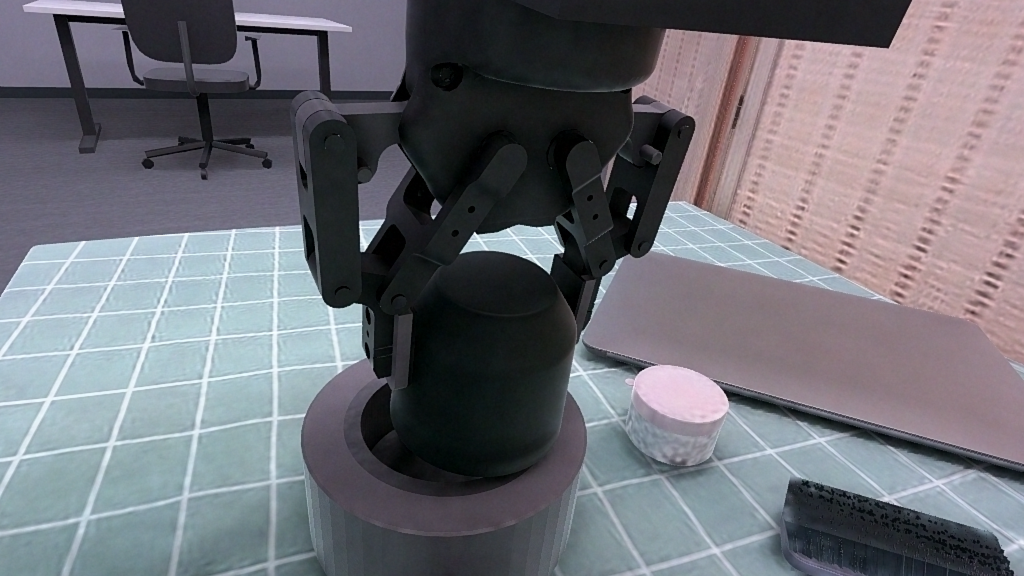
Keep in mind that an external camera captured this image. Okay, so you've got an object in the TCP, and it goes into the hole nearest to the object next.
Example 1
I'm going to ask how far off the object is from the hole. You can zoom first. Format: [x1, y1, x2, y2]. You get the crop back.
[210, 116, 670, 576]
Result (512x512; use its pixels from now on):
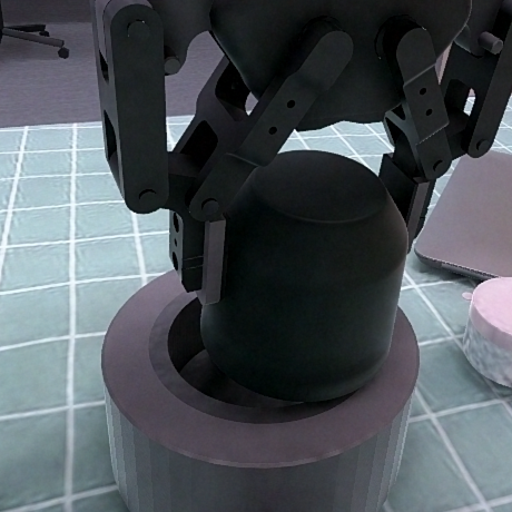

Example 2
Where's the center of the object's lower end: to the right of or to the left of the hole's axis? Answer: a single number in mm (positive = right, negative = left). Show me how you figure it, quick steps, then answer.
Bottom at (297, 323), hole at (265, 334)
Gap along the axis ≈ 7.1 mm
Pushed straight in, it lands at (296, 336)
Its miss has a component of 30.7 px right
Scale that way ≈ 2.48 px/mm
Offset = 30.7 / 2.48 = 12.4 mm
Answer: 12.4

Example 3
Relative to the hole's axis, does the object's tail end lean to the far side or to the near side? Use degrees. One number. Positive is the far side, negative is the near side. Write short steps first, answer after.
If it were straight, the object would be seen about 51° from end-on
It's seen about 45° from end-on
Its tail end leans 51 - 45 = 6° to the near side, so its bottom points to the far side
Answer: -6

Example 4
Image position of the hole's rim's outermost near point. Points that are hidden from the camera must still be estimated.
(258, 407)

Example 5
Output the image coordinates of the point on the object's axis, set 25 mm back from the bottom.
(304, 275)

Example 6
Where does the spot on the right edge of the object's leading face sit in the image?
(390, 331)

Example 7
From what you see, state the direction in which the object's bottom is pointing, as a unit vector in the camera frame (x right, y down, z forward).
[-0.15, 0.83, 0.53]

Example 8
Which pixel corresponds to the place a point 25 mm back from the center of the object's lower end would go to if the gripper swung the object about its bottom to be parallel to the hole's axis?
(301, 271)

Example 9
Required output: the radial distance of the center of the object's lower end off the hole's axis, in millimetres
12.4 mm
